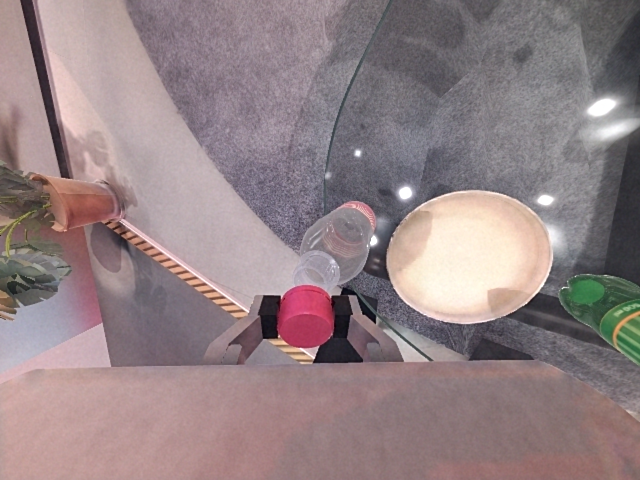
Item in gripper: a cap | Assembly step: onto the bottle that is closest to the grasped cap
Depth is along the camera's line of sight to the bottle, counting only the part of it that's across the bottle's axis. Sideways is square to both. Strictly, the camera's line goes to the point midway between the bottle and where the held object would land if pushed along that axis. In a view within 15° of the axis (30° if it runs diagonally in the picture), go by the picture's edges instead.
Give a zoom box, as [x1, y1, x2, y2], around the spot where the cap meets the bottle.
[270, 250, 370, 350]
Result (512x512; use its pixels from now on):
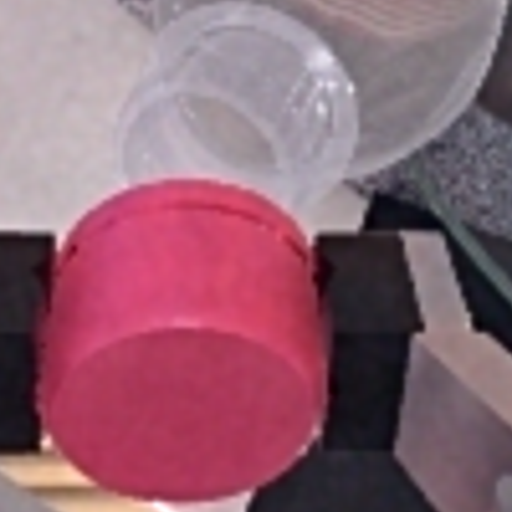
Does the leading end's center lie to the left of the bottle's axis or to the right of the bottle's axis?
Right
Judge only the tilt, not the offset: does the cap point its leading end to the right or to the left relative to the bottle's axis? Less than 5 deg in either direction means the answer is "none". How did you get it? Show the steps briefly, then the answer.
Leading end at (186, 279)
10 mm back along its center line: (185, 347)
If it were straight, that would be at (152, 331)
The difference has a component of 35.7 px to the right
At about 9.16 px/mm, that's 35.7 / 9.16 = 3.9 mm
Its tail end leans asin(3.9 / 10) = 23° that way, so its leading end points to the left
=> Left
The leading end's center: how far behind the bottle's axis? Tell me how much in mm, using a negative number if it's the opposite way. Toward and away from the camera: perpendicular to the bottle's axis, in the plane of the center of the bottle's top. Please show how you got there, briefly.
Leading end at (186, 279), bottle at (199, 171)
Gap along the axis ≈ 11.3 mm
Pushed straight on, it lands at (218, 229)
Its miss has a component of 35.8 px away from the viewer
Scale that way ≈ 6.41 px/mm
Offset = 35.8 / 6.41 = 5.6 mm
=> 5.6
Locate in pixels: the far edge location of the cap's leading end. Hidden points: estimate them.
(129, 361)
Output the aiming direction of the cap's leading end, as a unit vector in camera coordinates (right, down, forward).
[-0.05, -0.47, 0.88]
